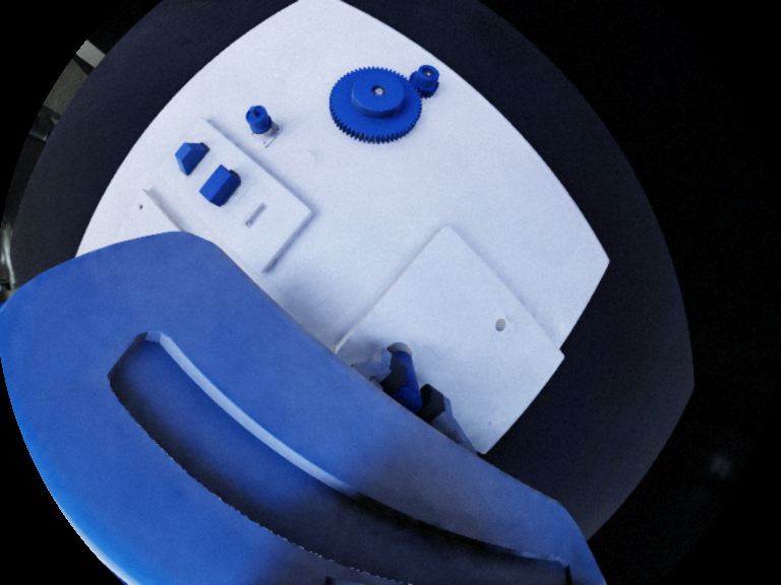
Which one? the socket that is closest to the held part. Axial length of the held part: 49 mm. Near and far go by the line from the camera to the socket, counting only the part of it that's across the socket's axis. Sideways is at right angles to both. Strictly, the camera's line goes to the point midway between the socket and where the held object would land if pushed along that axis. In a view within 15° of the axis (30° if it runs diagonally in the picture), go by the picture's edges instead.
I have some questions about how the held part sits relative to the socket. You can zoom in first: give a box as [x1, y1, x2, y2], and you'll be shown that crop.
[360, 310, 470, 420]
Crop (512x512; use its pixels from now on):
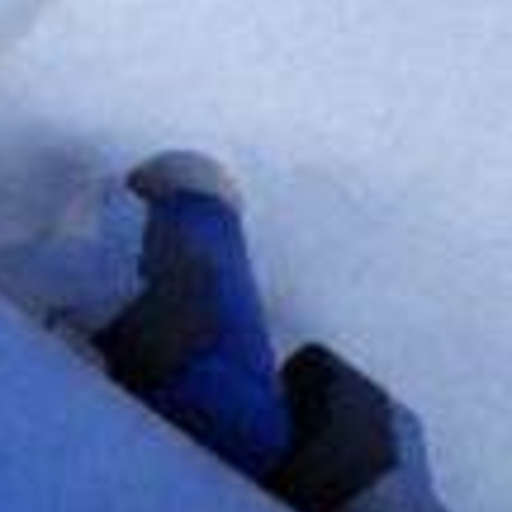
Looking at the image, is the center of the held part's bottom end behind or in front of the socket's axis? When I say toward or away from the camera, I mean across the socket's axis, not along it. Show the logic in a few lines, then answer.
Leading end at [184, 243], socket at [178, 211]
Gap along the axis ≈ 2.6 mm
Pushed straight in, it lands at [180, 236]
Its miss has a component of 22.8 px away from the viewer
Scale that way ≈ 6.87 px/mm
Offset = 22.8 / 6.87 = 3.3 mm
Answer: Behind
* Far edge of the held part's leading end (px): [212, 290]
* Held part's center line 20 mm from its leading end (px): [193, 307]
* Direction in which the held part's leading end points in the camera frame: [-0.02, -0.13, 0.99]
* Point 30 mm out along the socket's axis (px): [233, 298]
